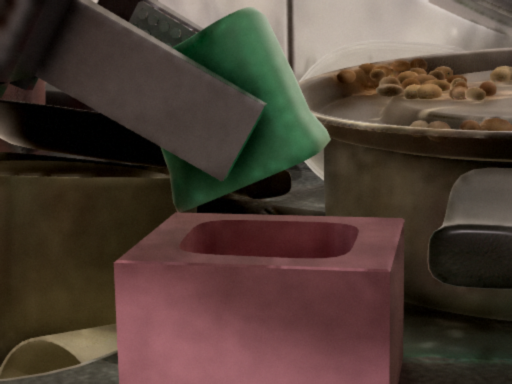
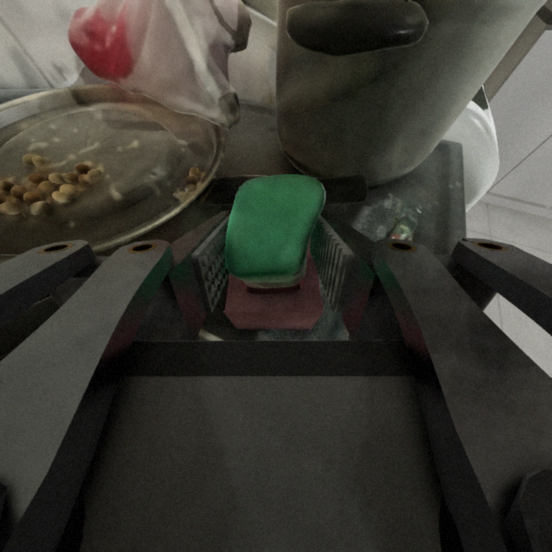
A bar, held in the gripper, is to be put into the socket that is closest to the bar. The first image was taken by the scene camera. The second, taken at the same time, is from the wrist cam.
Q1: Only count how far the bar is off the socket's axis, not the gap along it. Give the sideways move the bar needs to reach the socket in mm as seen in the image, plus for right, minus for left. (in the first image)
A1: +4 mm
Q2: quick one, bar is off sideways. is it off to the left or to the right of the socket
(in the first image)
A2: to the left
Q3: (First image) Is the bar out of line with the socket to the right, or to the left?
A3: left
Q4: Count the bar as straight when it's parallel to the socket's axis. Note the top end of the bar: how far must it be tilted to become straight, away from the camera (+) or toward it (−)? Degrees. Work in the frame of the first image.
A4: -5°
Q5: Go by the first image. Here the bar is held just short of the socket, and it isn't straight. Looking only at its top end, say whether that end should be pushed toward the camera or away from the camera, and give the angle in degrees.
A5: Toward the camera, 5°
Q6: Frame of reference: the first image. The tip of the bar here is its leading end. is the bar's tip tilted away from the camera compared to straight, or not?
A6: no
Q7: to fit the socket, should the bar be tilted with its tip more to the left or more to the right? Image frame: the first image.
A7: left
